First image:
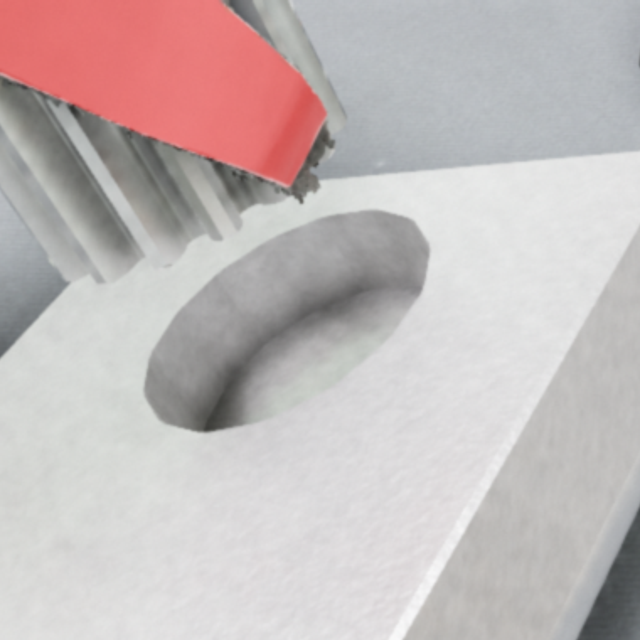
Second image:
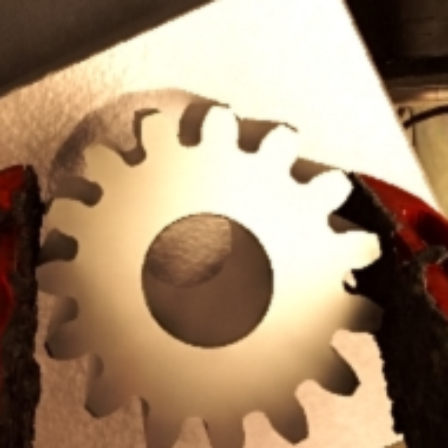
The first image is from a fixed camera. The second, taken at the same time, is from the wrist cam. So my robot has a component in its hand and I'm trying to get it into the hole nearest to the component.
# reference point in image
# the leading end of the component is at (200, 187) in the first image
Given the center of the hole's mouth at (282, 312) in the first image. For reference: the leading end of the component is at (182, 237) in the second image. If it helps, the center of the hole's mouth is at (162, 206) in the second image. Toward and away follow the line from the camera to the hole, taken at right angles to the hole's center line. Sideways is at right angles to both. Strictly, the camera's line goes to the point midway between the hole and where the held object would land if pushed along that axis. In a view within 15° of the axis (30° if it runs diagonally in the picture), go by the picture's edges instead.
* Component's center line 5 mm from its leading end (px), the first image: (180, 154)
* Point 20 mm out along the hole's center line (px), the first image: (207, 198)
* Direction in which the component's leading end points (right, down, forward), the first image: [0.40, 0.75, 0.53]
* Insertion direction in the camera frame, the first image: [0.43, 0.69, 0.59]
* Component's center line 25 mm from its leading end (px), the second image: (207, 279)
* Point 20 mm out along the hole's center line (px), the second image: (179, 234)
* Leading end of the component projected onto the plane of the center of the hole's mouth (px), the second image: (164, 206)
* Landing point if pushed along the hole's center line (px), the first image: (283, 313)
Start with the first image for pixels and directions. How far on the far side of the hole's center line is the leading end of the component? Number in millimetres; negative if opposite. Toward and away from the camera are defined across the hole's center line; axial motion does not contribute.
-0.3
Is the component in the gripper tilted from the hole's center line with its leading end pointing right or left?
Left
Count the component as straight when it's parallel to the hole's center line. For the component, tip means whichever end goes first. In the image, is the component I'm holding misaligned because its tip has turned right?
No
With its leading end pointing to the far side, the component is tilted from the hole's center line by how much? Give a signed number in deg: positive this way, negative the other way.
-3.3
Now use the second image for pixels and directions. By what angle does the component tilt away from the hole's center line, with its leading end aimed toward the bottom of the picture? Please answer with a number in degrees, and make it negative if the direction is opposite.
3.7
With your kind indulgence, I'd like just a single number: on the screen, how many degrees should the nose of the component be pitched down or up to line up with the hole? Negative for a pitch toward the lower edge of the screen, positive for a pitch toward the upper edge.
+3.7°
